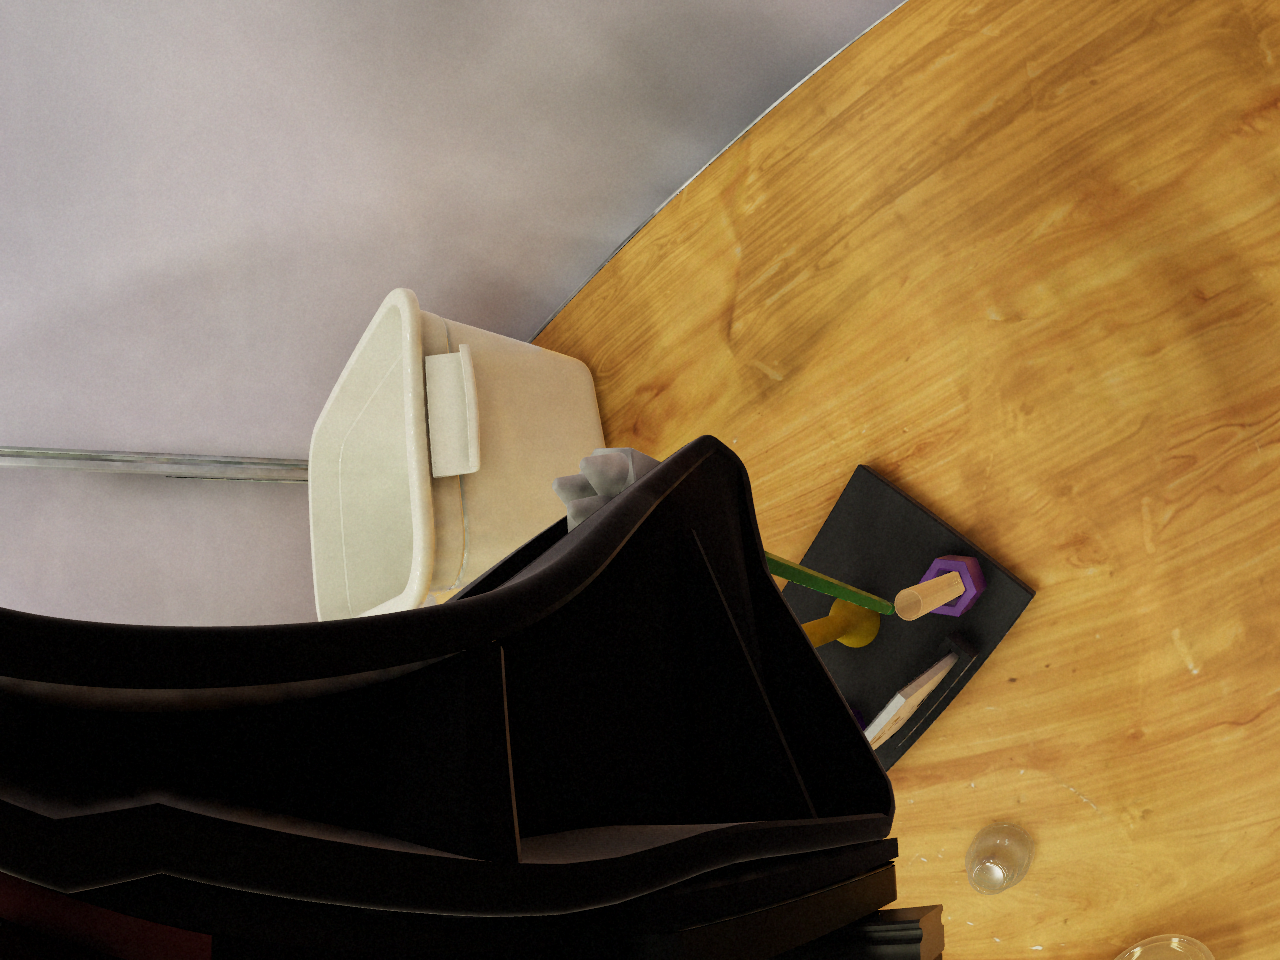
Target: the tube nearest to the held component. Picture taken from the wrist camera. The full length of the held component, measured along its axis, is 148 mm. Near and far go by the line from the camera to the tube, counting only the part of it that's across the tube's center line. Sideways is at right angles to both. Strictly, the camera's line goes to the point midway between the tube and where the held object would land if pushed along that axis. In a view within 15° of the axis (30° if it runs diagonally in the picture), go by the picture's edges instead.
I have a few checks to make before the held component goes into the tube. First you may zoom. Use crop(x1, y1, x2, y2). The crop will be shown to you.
crop(840, 550, 940, 650)
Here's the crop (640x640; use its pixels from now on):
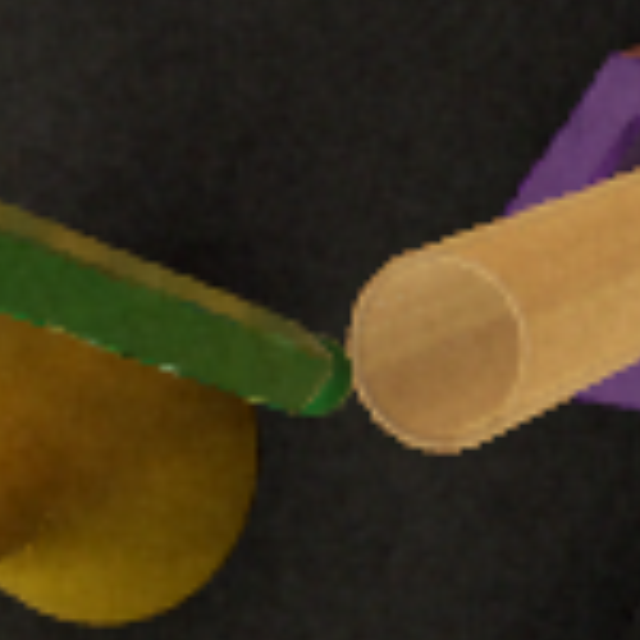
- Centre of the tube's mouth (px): (440, 349)
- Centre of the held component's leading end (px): (329, 380)
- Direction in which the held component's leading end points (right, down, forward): [0.71, 0.32, 0.63]
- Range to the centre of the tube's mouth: 23.4 cm
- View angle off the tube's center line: 22 deg
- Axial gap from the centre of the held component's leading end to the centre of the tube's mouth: 14.5 mm
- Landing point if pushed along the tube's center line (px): (416, 344)
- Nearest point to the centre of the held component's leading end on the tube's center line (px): (354, 386)
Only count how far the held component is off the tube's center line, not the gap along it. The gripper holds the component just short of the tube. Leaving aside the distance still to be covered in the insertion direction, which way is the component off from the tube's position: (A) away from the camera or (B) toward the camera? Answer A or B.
A
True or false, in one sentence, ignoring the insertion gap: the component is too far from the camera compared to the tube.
True, it is too far from the camera.
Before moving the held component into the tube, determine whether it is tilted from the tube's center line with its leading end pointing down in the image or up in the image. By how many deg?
15 deg down
